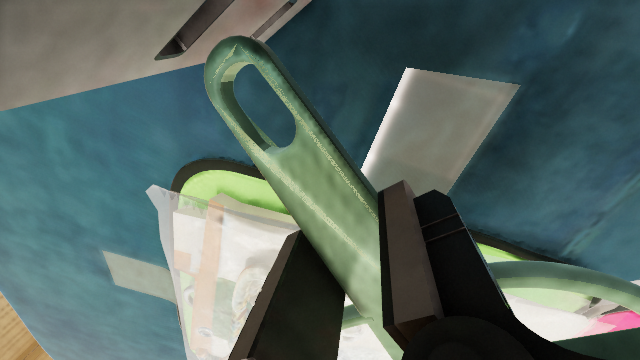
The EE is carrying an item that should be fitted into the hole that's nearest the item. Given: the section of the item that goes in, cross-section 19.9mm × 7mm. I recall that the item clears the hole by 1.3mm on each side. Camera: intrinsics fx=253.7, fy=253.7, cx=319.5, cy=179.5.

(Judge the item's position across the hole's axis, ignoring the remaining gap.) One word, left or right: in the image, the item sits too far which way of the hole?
right
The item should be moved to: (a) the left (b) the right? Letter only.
a
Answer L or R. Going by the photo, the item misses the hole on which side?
R
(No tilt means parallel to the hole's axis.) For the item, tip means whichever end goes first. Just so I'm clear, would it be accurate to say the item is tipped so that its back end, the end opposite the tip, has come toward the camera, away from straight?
Yes
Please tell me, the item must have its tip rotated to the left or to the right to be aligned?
To the left.
